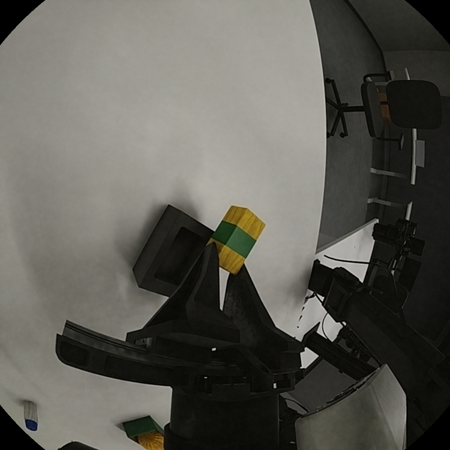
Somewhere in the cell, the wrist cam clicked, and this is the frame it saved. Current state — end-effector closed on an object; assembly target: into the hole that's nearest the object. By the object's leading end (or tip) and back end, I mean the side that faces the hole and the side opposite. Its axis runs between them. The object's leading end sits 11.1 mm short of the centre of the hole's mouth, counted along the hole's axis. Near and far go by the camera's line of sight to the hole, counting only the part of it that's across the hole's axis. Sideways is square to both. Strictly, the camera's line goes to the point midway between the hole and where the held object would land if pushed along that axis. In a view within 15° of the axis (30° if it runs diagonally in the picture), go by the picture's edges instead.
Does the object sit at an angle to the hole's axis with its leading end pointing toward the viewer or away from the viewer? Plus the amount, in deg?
away, 6°
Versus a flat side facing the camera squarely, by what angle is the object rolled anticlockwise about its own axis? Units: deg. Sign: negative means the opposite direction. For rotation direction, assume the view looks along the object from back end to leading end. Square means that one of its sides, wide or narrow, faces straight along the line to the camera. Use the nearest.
-9
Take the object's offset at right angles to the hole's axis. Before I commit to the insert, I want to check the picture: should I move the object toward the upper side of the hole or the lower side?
Move it toward the lower side in the picture.
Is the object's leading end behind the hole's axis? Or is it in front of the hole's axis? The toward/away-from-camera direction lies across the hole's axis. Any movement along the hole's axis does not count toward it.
behind
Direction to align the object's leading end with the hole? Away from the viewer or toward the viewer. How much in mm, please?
toward, 16.4 mm
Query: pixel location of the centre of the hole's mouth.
(179, 258)
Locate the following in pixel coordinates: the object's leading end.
(226, 236)
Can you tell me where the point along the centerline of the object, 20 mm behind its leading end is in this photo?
(240, 242)
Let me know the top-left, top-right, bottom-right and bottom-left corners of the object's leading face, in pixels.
(230, 204), (250, 220), (222, 266), (199, 253)
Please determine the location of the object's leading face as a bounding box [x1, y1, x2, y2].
[199, 204, 250, 266]
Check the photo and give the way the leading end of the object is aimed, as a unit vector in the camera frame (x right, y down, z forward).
[-0.50, -0.18, 0.85]
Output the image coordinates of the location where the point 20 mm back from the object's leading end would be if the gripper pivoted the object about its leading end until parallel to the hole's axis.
(241, 244)
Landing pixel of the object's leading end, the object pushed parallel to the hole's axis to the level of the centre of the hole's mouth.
(219, 232)
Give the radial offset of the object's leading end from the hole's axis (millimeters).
39.9 mm
